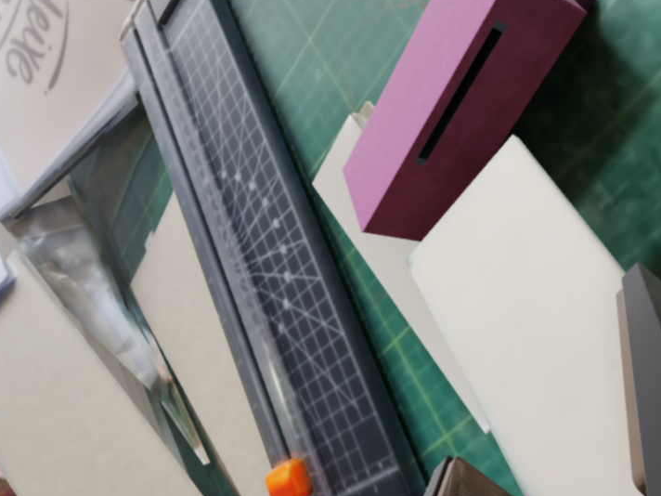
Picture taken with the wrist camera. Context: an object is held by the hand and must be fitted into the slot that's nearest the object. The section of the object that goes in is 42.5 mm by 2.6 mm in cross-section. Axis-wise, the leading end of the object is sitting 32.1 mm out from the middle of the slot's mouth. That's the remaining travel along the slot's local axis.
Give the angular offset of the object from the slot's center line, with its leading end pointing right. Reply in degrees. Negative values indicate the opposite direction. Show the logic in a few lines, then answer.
Leading end at [458, 199]
50 mm back along its center line: [560, 359]
If it were straight, that would be at [540, 369]
The difference has a component of 22.3 px right
At about 5.23 px/mm, that's 22.3 / 5.23 = 4.3 mm
Its back end leans asin(4.3 / 50) = 5° that way, so its leading end points left
Final answer: -5
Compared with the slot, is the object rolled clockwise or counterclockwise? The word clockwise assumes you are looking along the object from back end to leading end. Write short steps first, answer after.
Across its leading end, its midline runs from [408, 261] to [513, 133]
Matched to the slot, that would run from [421, 263] to [501, 127]
So it's rolled about 11° clockwise
Final answer: clockwise
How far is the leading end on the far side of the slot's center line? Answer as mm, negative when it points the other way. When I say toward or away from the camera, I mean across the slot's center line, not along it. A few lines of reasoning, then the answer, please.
Leading end at [458, 199], slot at [457, 98]
Gap along the axis ≈ 32.1 mm
Pushed straight in, it lands at [422, 124]
Its miss has a component of 8.2 px away from the camera
Scale that way ≈ 3.0 px/mm
Offset = 8.2 / 3.0 = 2.7 mm
Final answer: 2.7
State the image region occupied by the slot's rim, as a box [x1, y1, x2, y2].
[417, 27, 502, 159]
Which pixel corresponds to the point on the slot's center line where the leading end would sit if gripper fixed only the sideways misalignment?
[499, 170]
